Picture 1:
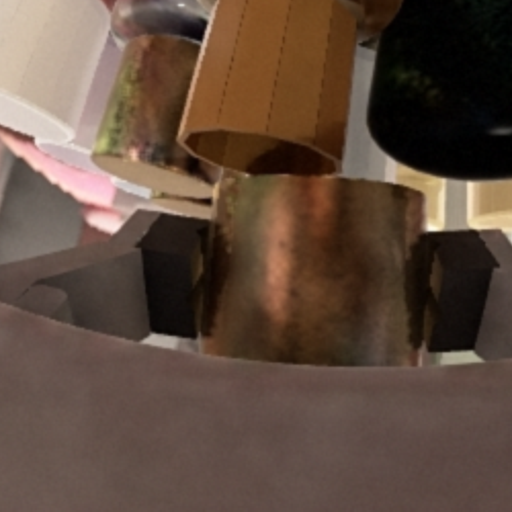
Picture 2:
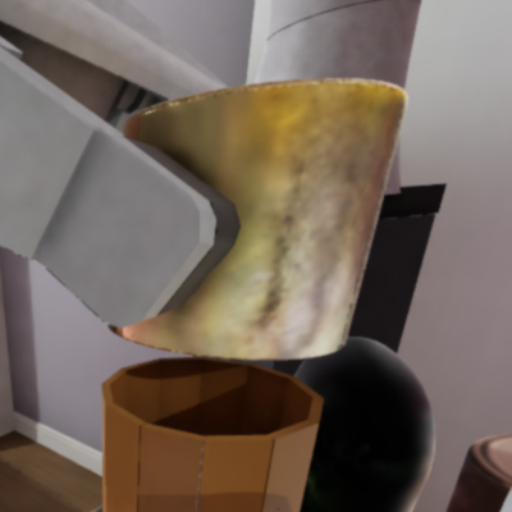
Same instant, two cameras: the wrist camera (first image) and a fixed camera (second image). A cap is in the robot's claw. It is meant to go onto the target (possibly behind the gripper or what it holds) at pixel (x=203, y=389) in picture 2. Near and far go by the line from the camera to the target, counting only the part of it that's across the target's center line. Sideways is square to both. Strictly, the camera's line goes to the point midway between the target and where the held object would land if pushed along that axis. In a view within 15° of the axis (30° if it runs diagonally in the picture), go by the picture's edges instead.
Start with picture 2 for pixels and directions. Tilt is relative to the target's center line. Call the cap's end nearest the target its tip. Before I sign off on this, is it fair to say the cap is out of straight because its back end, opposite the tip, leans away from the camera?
Yes

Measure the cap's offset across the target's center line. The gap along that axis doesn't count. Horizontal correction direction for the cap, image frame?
left

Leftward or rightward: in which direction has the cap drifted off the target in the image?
Rightward

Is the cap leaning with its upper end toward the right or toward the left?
Its upper end is leaning toward the right.

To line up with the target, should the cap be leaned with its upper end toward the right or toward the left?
Its upper end should be leaned toward the left.

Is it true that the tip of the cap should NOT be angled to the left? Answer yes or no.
yes

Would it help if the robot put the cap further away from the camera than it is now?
No

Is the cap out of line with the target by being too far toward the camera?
No
